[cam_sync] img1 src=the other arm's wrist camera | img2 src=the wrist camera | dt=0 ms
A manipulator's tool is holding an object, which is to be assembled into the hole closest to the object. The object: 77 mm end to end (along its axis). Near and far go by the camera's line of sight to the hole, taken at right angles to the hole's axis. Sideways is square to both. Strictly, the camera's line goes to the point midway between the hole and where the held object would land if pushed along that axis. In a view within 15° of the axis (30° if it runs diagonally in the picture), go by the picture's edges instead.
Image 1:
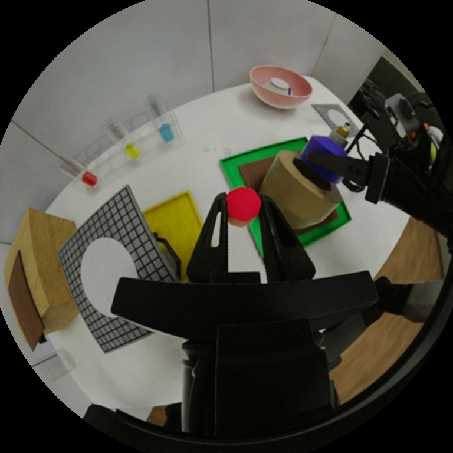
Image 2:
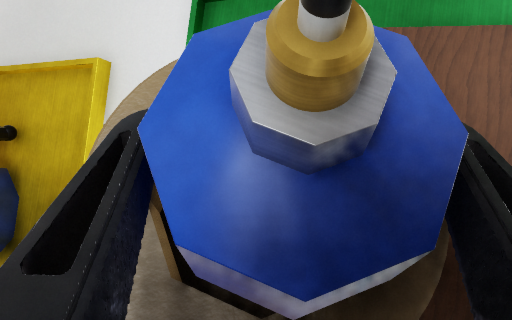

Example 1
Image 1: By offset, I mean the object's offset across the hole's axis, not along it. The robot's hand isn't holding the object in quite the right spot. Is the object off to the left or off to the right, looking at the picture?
It's off to the right.

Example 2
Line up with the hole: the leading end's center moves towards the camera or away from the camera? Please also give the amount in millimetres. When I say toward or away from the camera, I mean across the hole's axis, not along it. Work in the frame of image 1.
Towards, 7.2 mm

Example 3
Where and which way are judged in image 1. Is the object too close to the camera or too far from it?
Too far

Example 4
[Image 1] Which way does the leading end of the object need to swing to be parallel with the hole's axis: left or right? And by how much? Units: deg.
Left, 2°

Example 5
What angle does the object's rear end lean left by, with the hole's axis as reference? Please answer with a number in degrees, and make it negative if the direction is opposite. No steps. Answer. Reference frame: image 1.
2

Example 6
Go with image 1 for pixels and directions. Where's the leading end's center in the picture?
(319, 168)

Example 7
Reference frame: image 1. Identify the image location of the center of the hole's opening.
(312, 173)

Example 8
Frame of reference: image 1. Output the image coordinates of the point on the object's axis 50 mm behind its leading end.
(338, 139)

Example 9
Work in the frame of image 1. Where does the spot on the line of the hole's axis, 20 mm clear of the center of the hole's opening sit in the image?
(320, 162)

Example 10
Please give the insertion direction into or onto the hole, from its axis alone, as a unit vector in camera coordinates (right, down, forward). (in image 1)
[-0.30, 0.58, 0.75]

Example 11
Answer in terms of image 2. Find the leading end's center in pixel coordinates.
(291, 187)

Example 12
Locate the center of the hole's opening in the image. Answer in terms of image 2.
(263, 192)

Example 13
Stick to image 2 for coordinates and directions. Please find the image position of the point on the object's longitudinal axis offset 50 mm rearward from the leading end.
(309, 89)

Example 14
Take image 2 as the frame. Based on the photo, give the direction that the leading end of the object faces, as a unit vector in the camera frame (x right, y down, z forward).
[0.01, 0.40, 0.92]

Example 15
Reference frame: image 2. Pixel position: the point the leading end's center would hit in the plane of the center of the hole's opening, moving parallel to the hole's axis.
(289, 198)

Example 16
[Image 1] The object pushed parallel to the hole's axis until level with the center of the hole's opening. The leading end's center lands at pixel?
(315, 173)

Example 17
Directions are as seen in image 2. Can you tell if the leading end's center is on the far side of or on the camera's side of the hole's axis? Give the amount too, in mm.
Camera's side, 0.8 mm

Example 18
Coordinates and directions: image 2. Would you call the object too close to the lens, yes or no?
Yes
